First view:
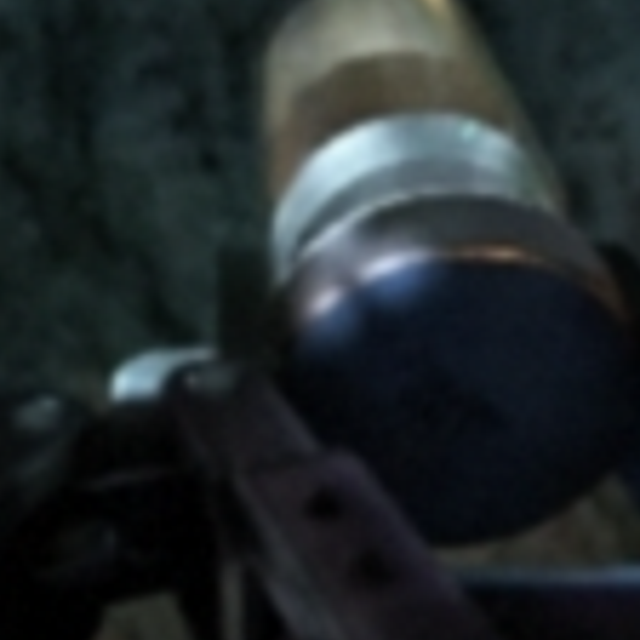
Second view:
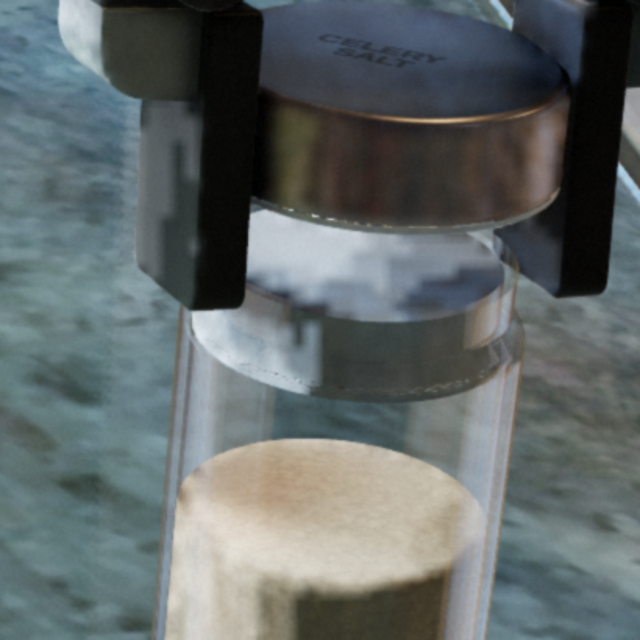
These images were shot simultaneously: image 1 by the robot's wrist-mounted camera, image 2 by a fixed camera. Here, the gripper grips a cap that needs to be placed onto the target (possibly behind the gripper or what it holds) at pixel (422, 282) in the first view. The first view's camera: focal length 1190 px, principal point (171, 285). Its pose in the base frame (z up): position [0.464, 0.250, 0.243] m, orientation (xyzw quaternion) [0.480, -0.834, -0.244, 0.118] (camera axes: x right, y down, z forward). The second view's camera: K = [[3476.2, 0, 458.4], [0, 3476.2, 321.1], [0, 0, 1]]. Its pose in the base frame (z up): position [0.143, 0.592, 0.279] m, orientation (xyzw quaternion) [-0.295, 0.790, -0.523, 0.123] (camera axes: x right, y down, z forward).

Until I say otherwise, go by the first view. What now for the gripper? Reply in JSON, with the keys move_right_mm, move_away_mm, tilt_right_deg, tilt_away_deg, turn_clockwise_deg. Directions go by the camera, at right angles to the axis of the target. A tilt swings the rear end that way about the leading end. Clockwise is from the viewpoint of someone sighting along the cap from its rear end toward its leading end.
{"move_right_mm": 0.5, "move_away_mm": -2.1, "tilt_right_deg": -1, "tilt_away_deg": 2, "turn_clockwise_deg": 0}
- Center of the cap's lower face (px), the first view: (436, 345)
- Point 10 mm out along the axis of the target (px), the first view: (433, 322)
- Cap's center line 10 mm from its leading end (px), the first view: (449, 389)
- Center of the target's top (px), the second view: (360, 251)
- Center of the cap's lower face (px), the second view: (378, 167)
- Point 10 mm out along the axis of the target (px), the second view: (368, 178)
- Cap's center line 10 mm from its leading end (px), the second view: (386, 91)
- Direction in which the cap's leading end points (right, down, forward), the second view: [-0.11, 0.92, 0.39]
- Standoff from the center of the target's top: 12.3 mm
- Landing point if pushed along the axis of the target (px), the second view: (368, 258)
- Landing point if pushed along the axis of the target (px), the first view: (422, 295)
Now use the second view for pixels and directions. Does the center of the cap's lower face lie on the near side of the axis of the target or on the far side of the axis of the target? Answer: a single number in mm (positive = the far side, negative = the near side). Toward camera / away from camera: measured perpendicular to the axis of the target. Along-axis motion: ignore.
-1.9
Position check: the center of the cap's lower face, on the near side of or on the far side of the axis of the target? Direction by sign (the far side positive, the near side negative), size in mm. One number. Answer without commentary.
-1.9
